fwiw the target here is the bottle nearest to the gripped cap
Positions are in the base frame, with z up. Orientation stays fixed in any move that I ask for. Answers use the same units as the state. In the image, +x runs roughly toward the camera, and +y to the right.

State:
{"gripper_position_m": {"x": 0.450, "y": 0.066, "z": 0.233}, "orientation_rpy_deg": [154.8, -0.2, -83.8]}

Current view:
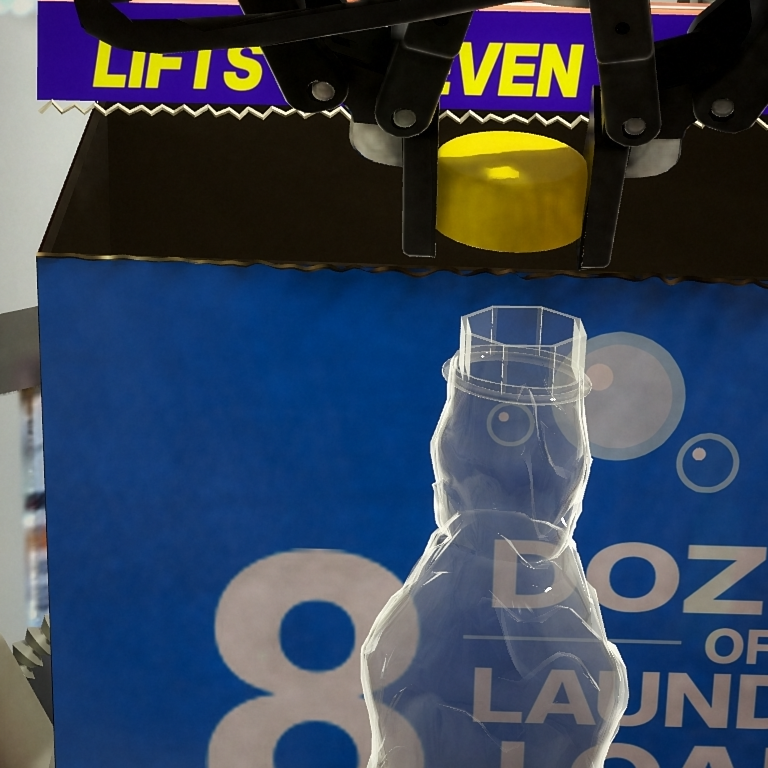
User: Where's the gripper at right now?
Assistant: {"x": 0.450, "y": 0.066, "z": 0.233}

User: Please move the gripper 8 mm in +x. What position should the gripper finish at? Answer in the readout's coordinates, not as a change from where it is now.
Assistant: {"x": 0.458, "y": 0.066, "z": 0.233}
